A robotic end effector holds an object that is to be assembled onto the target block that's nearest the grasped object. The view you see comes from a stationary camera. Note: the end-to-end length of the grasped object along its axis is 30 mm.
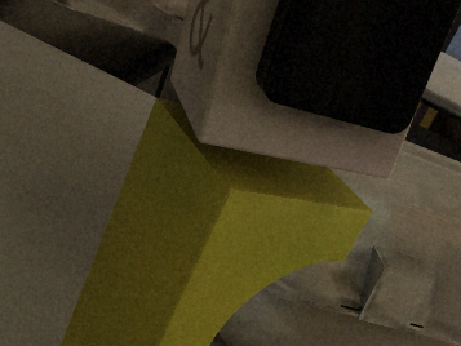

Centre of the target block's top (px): (264,153)
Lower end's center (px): (272,128)
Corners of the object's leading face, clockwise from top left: (169,81), (327,116), (391,181), (197,143)
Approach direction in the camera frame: [-0.42, 0.80, 0.42]
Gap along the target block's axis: 4.4 mm
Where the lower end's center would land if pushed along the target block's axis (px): (261,152)
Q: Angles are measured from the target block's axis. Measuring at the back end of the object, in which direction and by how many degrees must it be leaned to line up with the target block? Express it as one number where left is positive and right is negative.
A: -9°
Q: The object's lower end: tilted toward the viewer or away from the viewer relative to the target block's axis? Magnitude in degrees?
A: Toward, 1°
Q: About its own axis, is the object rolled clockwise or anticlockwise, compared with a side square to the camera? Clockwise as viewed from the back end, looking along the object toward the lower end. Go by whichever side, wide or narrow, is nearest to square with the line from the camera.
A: Anticlockwise
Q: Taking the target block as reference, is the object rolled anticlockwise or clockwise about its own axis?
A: Clockwise
